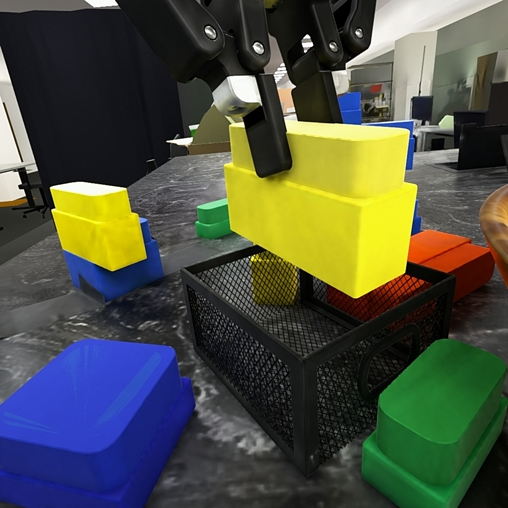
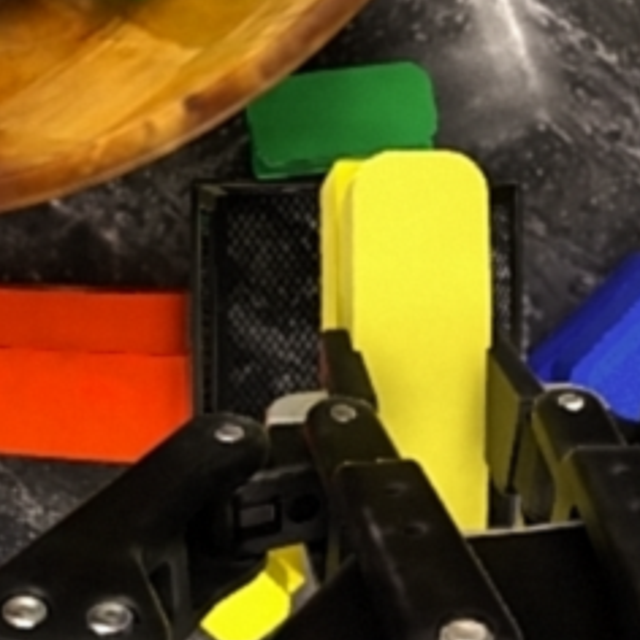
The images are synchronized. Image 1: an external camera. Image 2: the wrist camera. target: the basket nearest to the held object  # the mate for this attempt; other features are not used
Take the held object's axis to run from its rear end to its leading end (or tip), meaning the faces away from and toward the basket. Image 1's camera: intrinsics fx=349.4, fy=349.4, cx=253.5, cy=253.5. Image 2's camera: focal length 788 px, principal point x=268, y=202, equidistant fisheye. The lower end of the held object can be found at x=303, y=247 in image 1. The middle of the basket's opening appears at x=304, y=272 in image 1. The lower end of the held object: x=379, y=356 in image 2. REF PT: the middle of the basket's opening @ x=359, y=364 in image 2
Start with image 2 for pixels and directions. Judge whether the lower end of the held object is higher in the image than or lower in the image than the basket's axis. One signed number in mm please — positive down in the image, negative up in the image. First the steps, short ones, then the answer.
Leading end at x=379, y=356, basket at x=359, y=364
Gap along the axis ≈ 16.6 mm
Pushed straight in, it lands at x=372, y=348
Its miss has a component of 15.5 px up in the image
Scale that way ≈ 3.34 px/mm
Offset = 15.5 / 3.34 = 4.6 mm
Final answer: -4.6
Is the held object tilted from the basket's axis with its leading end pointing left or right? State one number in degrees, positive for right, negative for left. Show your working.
Leading end at x=379, y=356
50 mm back along its center line: x=416, y=373
If it were straight, that would be at x=407, y=391
The difference has a component of 8.5 px right
At about 4.68 px/mm, that's 8.5 / 4.68 = 1.8 mm
Its rear end leans asin(1.8 / 50) = 2° that way, so its leading end points left
Final answer: -2
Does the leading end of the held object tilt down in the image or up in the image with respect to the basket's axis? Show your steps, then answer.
Leading end at x=379, y=356
50 mm back along its center line: x=416, y=373
If it were straight, that would be at x=407, y=391
The difference has a component of 17.2 px up in the image
At about 4.63 px/mm, that's 17.2 / 4.63 = 3.7 mm
Its rear end leans asin(3.7 / 50) = 4° that way, so its leading end points down in the image
Final answer: Down
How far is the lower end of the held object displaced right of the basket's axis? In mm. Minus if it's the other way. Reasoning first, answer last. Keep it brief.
Leading end at x=379, y=356, basket at x=359, y=364
Gap along the axis ≈ 16.6 mm
Pushed straight in, it lands at x=372, y=348
Its miss has a component of 12.6 px right
Scale that way ≈ 3.39 px/mm
Offset = 12.6 / 3.39 = 3.7 mm
Final answer: 3.7
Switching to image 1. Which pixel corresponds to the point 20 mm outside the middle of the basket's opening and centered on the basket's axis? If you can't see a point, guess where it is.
x=303, y=237
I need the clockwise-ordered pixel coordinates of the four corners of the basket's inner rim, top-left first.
x=183, y=268, x=304, y=230, x=451, y=277, x=303, y=358
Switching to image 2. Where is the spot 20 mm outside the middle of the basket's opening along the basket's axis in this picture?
x=366, y=375
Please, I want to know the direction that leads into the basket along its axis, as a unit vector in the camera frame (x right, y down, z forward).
[0.02, 0.05, 1.00]
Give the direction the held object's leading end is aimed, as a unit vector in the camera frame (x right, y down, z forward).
[-0.02, 0.12, 0.99]
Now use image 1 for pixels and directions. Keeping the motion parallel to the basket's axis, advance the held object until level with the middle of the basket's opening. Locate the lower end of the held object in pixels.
x=304, y=277
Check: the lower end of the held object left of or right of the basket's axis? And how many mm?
0.2 mm right
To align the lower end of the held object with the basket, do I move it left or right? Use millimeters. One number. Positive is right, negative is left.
-0.2
